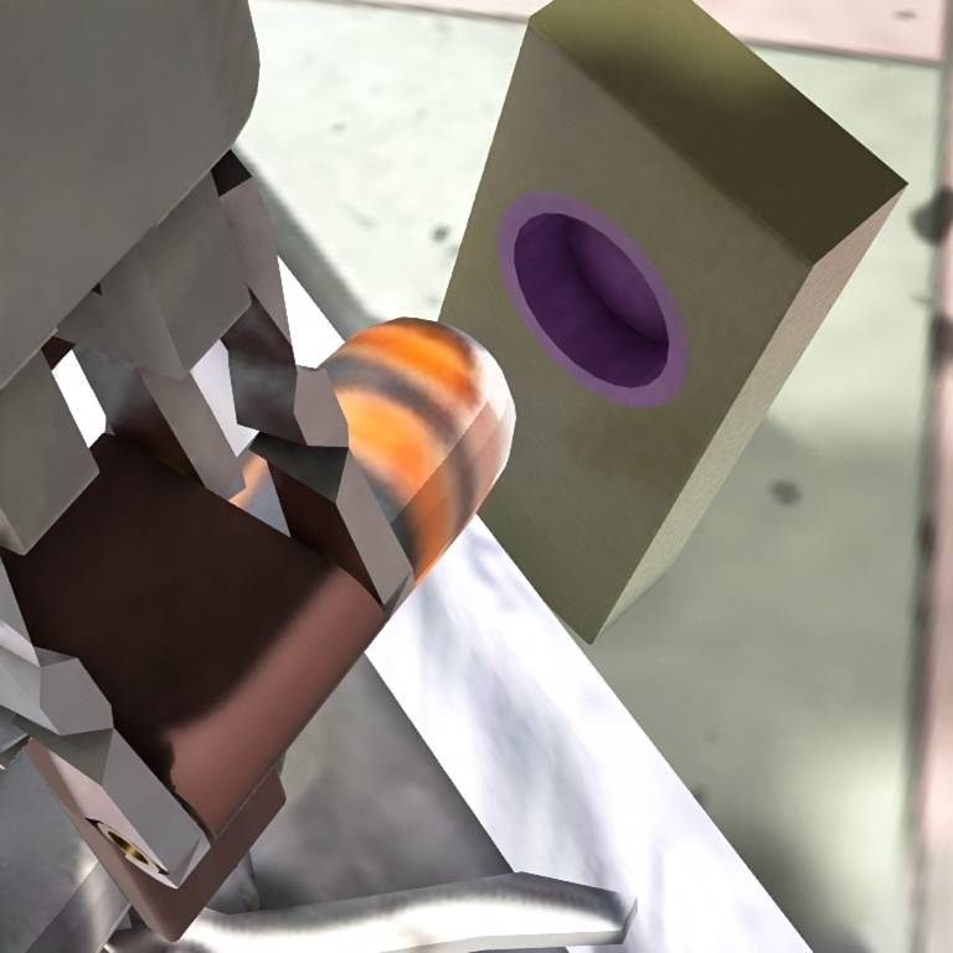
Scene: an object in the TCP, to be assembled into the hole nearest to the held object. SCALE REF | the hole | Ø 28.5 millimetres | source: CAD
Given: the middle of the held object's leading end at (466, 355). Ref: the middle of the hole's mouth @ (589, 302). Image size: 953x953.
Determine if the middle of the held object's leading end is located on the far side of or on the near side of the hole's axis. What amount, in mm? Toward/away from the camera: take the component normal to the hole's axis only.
Near side, 6.4 mm

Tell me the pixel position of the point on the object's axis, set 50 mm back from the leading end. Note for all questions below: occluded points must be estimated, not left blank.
(227, 638)

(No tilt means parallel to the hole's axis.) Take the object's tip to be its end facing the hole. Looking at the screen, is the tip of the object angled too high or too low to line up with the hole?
Too high

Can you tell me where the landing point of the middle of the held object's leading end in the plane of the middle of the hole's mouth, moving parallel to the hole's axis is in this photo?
(588, 259)

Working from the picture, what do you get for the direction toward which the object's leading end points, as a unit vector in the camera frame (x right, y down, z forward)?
[0.57, -0.71, 0.41]

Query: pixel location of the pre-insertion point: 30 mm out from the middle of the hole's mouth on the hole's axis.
(441, 420)

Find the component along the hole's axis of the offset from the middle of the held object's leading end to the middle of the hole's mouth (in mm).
24.4 mm

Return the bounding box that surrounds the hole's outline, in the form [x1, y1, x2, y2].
[514, 212, 669, 388]

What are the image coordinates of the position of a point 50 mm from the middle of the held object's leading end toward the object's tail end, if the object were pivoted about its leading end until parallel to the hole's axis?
(179, 581)

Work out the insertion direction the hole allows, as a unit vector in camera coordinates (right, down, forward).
[0.68, -0.57, 0.46]
